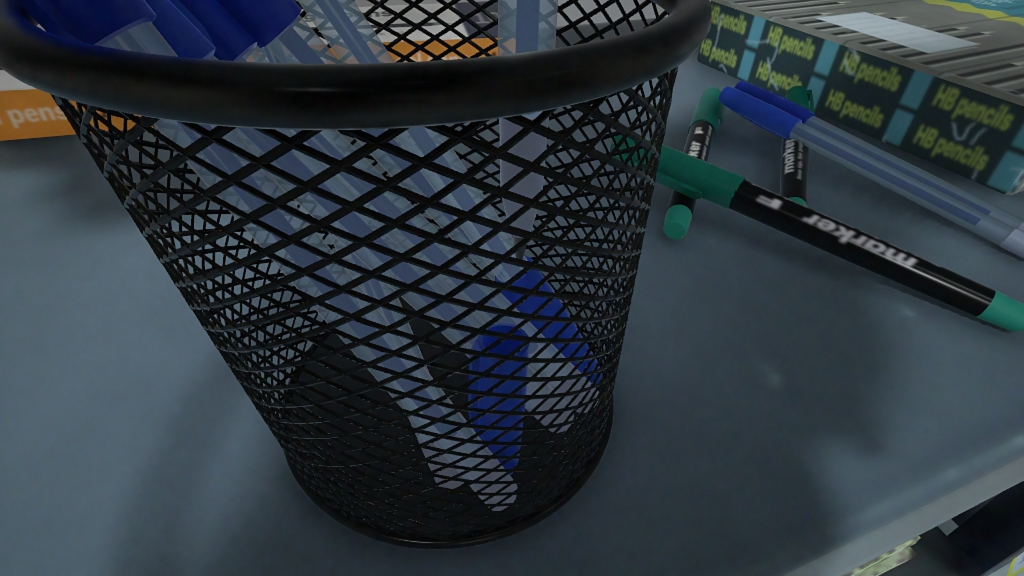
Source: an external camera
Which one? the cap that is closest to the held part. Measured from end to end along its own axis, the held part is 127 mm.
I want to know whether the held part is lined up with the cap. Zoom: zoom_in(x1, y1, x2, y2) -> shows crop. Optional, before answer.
zoom_in(340, 70, 690, 420)
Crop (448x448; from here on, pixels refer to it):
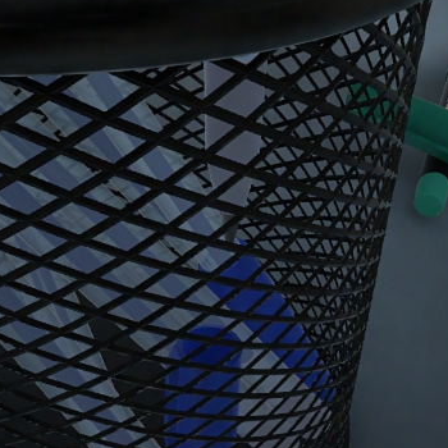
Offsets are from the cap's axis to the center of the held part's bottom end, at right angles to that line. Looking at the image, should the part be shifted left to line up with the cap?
Yes
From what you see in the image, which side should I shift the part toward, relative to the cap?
The left
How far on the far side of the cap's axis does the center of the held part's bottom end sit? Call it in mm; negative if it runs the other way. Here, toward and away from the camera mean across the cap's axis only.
+2.3
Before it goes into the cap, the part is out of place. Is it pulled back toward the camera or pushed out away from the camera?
Pushed out
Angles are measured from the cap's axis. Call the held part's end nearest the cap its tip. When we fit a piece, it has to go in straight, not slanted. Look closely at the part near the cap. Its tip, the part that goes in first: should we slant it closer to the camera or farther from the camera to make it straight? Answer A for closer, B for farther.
B
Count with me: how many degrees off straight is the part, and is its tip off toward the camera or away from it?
6 degrees, toward the camera.
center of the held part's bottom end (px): (229, 250)
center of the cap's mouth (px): (209, 345)
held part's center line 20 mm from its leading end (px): (234, 98)
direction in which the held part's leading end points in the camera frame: [-0.02, 0.84, 0.55]
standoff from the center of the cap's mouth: 15.0 mm
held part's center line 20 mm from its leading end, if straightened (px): (236, 105)
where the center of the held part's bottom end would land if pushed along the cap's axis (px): (225, 334)
